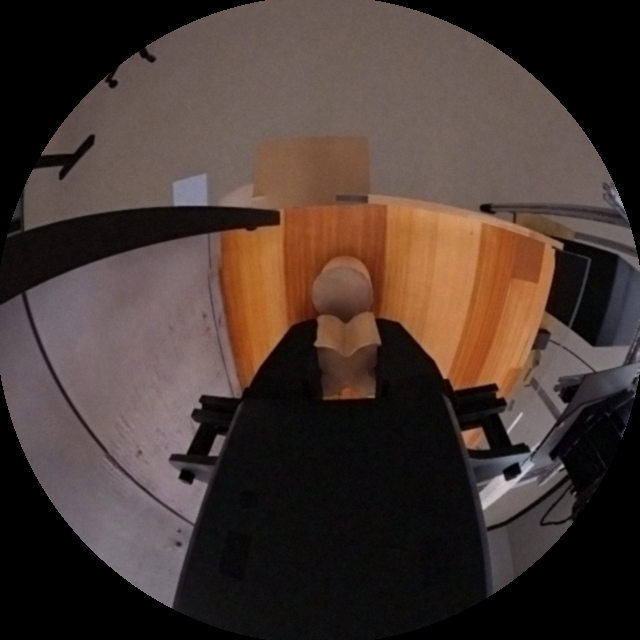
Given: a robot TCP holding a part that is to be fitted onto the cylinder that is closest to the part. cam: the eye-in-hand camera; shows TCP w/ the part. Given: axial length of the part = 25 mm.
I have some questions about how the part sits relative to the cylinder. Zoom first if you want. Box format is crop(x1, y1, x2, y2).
crop(240, 210, 450, 420)
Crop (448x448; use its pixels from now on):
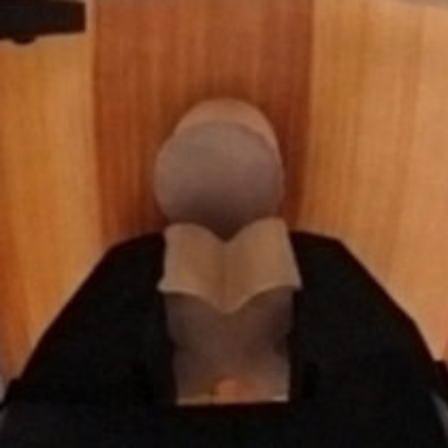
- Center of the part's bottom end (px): [227, 272]
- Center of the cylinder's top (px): [218, 183]
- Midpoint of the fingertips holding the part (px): [227, 277]
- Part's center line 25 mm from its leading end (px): [228, 347]
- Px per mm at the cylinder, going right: 4.6
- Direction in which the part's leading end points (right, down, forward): [0.09, -0.44, 0.89]
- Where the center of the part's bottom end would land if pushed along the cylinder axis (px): [229, 250]
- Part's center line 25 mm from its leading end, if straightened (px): [219, 344]
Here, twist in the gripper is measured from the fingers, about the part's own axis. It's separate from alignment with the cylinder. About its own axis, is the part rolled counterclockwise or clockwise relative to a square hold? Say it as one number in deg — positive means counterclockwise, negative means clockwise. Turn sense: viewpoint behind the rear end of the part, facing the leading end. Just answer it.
0
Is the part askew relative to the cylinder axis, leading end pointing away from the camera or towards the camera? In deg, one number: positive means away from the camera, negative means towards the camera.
-1
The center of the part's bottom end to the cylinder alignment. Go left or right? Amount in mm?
Left, 4.6 mm
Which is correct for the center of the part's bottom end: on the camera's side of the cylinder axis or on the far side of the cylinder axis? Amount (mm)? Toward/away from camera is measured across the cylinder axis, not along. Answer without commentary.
Far side, 15.9 mm
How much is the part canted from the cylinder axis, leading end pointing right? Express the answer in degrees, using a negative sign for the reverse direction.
-4
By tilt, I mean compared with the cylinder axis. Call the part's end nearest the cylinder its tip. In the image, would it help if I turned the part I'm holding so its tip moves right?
Yes
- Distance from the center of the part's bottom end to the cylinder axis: 16.5 mm
